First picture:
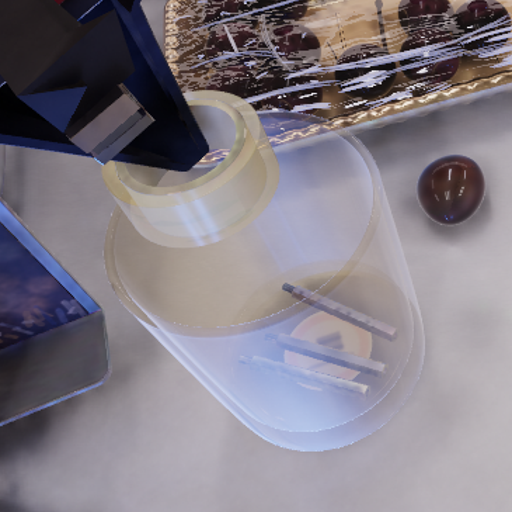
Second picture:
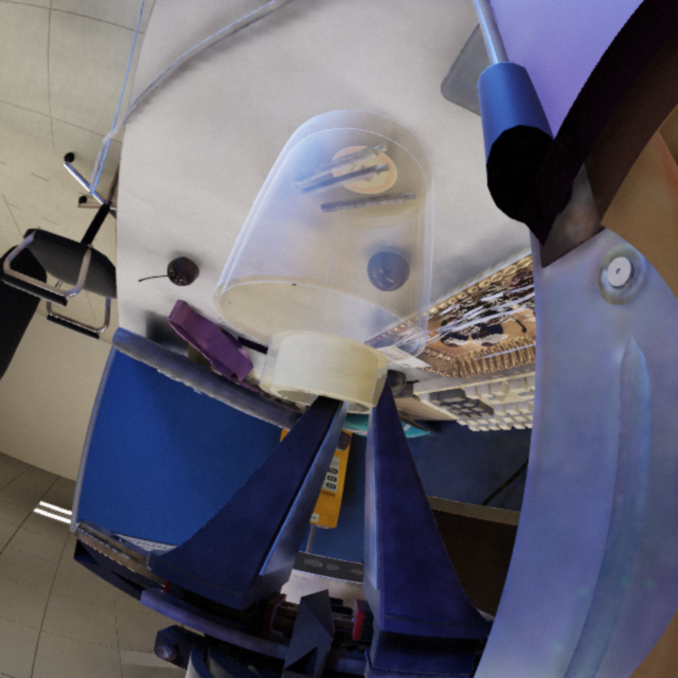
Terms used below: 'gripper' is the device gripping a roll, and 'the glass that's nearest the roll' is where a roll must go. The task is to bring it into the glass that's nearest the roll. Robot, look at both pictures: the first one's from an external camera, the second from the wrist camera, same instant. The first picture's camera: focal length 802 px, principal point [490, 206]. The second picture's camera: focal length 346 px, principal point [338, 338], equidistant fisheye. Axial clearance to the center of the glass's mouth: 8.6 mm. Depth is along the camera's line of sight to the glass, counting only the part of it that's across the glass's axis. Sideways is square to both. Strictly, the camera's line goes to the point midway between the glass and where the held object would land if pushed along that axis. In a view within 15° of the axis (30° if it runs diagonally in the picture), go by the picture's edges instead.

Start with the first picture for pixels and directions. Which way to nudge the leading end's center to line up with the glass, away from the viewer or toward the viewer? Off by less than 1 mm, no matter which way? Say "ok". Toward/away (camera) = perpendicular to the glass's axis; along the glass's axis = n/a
Toward

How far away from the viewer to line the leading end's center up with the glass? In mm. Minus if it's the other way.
-6.3

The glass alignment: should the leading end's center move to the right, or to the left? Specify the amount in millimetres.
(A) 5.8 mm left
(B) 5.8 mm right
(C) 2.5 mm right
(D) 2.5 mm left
B

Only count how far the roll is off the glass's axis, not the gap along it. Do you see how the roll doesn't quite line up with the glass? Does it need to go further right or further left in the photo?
It needs to go further right.

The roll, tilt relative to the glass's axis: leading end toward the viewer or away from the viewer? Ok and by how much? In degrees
Toward, 1°

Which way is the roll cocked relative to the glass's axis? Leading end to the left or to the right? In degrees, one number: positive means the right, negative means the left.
-1

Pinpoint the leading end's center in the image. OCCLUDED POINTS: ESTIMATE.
[205, 187]

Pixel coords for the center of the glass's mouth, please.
[244, 210]

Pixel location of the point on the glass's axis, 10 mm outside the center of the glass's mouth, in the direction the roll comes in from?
[231, 188]

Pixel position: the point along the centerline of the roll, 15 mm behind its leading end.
[184, 150]

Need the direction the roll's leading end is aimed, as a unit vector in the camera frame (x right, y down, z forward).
[0.09, 0.63, 0.77]

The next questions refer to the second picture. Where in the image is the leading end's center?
[329, 352]

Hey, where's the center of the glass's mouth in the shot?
[316, 331]

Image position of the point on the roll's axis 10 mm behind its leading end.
[323, 380]

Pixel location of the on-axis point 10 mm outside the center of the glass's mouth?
[310, 356]

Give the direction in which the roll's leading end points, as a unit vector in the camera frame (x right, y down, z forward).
[0.19, -0.93, 0.30]

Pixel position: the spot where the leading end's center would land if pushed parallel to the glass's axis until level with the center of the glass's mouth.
[334, 329]

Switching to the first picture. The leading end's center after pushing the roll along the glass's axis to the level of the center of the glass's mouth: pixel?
[217, 206]
